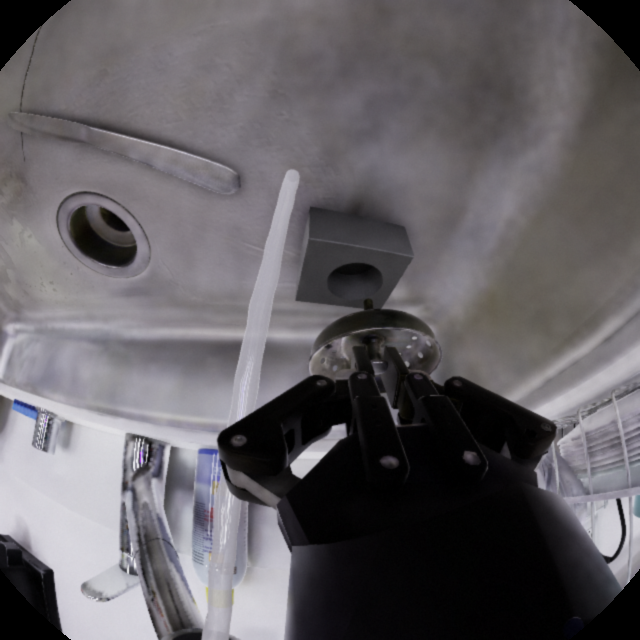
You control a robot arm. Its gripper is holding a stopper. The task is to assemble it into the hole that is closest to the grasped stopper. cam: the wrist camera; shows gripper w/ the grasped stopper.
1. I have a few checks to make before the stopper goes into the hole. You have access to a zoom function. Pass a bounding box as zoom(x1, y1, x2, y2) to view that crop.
zoom(260, 220, 480, 440)
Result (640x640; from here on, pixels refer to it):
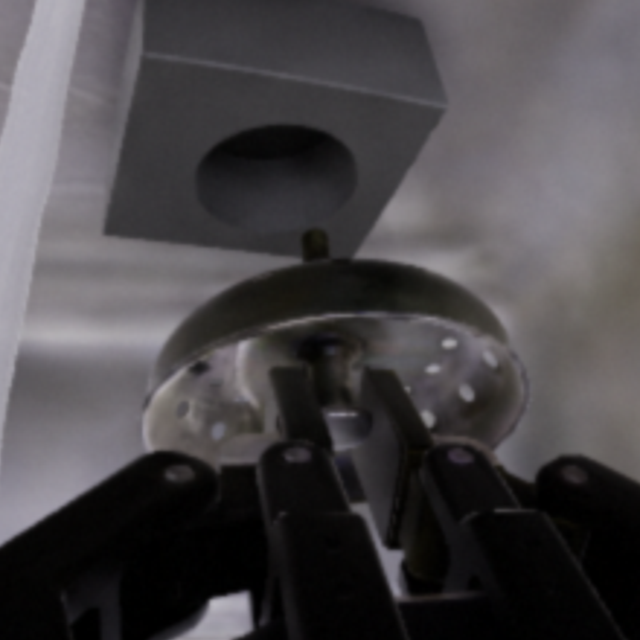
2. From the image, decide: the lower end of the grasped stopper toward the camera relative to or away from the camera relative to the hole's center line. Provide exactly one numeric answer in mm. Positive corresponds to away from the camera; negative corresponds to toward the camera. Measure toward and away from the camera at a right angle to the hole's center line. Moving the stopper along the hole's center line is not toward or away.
-0.9
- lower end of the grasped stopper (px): [314, 235]
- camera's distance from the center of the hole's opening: 20.5 cm
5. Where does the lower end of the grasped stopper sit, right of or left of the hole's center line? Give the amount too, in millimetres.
right, 7.6 mm
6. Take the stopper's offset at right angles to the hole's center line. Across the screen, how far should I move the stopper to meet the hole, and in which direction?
7.6 mm to the left
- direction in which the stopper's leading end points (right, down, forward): [0.01, -0.79, 0.61]
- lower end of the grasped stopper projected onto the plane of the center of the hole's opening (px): [306, 176]
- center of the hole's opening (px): [276, 182]
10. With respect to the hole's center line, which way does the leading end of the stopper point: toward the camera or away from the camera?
away
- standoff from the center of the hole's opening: 18.2 mm
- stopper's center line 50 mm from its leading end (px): [336, 422]
